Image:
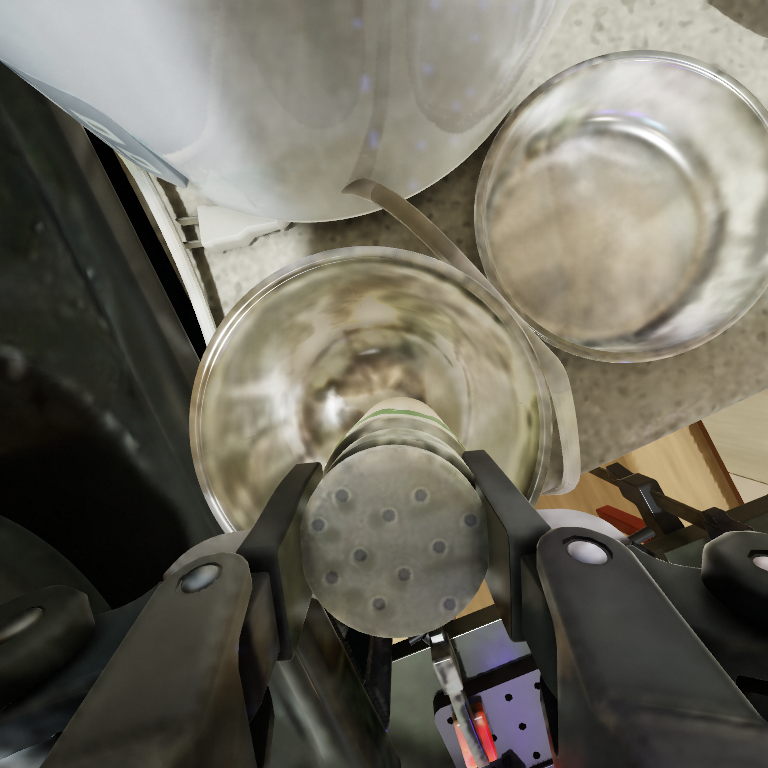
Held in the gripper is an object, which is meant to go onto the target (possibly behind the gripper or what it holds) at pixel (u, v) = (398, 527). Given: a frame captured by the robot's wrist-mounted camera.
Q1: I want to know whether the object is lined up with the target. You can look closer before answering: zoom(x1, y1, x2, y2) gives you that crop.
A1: zoom(240, 350, 550, 660)
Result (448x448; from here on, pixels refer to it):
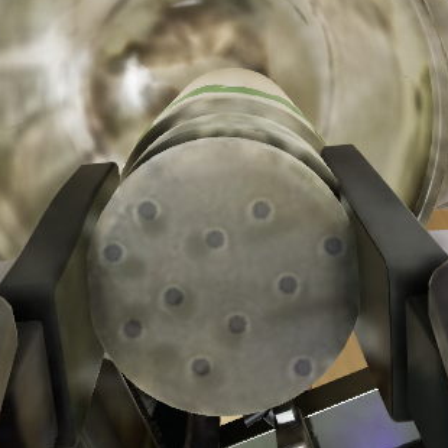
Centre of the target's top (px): (229, 256)
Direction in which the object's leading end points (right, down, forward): [0.00, -0.03, 1.00]
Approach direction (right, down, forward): [0.06, -0.03, 1.00]
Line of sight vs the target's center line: 27°
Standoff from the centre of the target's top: 2.7 mm
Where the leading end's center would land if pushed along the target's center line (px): (223, 255)
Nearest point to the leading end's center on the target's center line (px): (228, 265)
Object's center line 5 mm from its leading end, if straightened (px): (222, 283)

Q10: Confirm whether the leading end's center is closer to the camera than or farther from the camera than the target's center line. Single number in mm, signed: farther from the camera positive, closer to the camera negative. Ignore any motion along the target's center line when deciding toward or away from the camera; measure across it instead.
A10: -0.1
